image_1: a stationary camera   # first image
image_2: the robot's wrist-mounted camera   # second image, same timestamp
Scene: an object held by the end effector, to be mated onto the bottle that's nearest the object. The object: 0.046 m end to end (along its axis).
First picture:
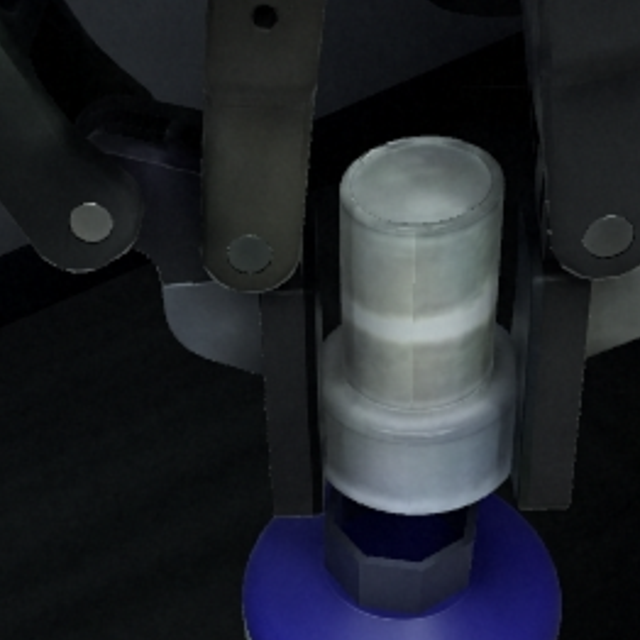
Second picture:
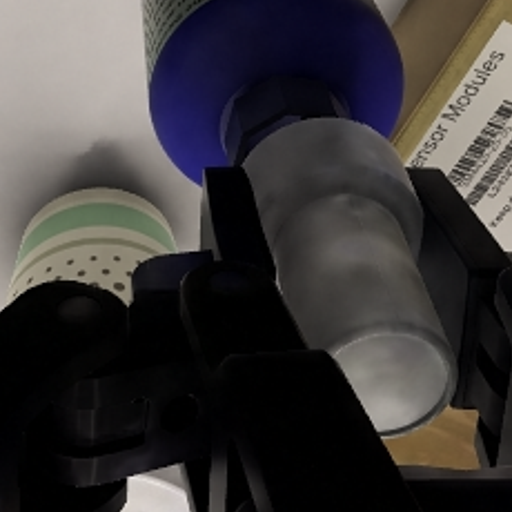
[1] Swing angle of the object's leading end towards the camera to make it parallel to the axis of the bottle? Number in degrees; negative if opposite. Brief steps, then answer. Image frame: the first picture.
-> Leading end at [414, 441]
30 mm back along its center line: [418, 279]
If it were straight, that would be at [424, 290]
The difference has a component of 11.7 px further from the camera
At about 5.5 px/mm, that's 11.7 / 5.5 = 2.1 mm
Its back end leans asin(2.1 / 30) = 4° that way, so its leading end points nearer to the camera
=> -4

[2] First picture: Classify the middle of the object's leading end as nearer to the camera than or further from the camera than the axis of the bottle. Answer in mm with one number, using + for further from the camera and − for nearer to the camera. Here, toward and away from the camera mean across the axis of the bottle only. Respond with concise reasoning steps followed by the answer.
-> The first picture: leading end at [414, 441], bottle at [401, 508]
The second picture: leading end at [319, 193], bottle at [296, 163]
Let g be the gap along the axis, d the offset away from the first picture's camera, and s the offset to the right in the first picture
s ≈ 1.2 mm
In the first picture it looks 9.8 mm out along the axis: 0.61 g + 0.8 d = 9.8
In the second picture it looks 5.8 mm out along the axis: 0.59 g - 0.75 d + 0.32 s = 5.8
Solving: g = 12.6 mm, d = 2.7 mm
=> 2.7

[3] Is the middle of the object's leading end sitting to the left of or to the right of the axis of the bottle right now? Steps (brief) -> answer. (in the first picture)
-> Leading end at [414, 441], bottle at [401, 508]
Gap along the axis ≈ 12.7 mm
Pushed straight on, it lands at [411, 494]
Its miss has a component of 8.5 px to the right
Scale that way ≈ 6.83 px/mm
Offset = 8.5 / 6.83 = 1.2 mm
=> Right

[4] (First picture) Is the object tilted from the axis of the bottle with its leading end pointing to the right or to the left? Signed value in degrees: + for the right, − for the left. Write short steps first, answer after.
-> Leading end at [414, 441]
30 mm back along its center line: [418, 279]
If it were straight, that would be at [424, 290]
The difference has a component of 6.3 px to the left
At about 8.1 px/mm, that's 6.3 / 8.1 = 0.8 mm
Its back end leans asin(0.8 / 30) = 2° that way, so its leading end points to the right
=> 2
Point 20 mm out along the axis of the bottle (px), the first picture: [406, 422]
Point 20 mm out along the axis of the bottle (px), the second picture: [317, 233]
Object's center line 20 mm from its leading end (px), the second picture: [343, 264]
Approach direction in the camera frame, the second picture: [-0.03, -0.50, 0.86]
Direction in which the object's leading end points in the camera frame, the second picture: [-0.01, -0.44, 0.90]
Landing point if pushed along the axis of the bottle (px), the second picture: [305, 150]
